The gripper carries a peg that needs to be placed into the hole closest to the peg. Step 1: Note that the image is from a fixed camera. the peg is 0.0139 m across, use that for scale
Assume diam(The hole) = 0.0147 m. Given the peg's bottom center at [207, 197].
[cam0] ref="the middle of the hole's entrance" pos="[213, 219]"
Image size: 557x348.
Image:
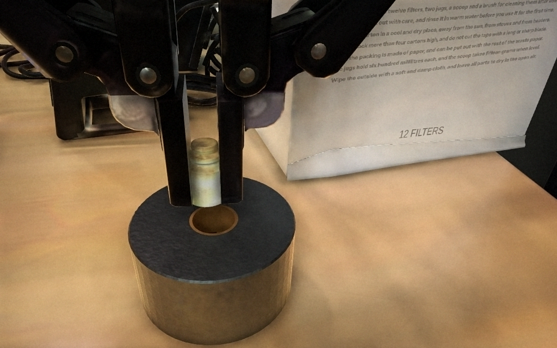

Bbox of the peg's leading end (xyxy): [187, 188, 227, 208]
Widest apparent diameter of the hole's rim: 43 px
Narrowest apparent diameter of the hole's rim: 27 px
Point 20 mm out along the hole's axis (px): [210, 170]
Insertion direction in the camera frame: [-0.04, 0.83, 0.55]
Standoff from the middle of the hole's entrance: 7 mm
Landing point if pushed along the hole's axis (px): [208, 212]

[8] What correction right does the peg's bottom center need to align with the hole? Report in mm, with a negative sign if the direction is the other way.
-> 2

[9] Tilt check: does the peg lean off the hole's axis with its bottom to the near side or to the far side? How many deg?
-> 6 deg to the near side

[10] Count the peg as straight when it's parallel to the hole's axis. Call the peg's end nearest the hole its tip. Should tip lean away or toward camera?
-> away

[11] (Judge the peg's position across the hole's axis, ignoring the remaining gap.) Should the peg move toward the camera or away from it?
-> toward

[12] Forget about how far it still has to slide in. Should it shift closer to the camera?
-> Yes

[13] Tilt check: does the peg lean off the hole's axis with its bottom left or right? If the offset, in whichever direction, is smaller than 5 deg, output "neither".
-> neither
